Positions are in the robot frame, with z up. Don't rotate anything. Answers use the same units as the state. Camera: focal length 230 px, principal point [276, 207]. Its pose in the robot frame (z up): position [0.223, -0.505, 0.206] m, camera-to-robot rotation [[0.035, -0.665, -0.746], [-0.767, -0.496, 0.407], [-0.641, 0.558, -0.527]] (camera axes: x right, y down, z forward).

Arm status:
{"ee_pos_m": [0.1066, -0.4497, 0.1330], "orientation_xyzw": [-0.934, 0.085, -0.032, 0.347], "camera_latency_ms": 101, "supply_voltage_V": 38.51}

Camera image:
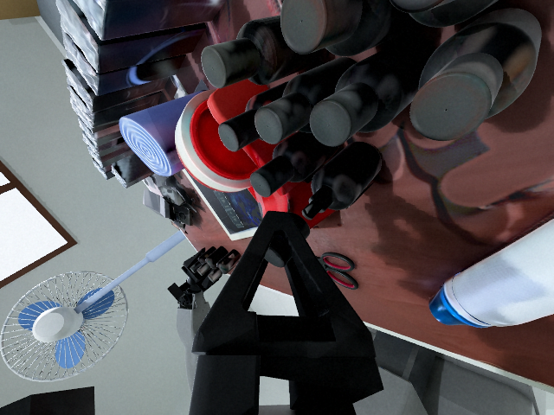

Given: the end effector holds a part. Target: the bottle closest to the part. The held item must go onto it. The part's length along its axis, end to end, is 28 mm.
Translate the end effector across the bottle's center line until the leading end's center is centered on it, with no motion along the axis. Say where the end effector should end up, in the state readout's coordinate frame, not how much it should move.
[0.1068, -0.4500, 0.1330]
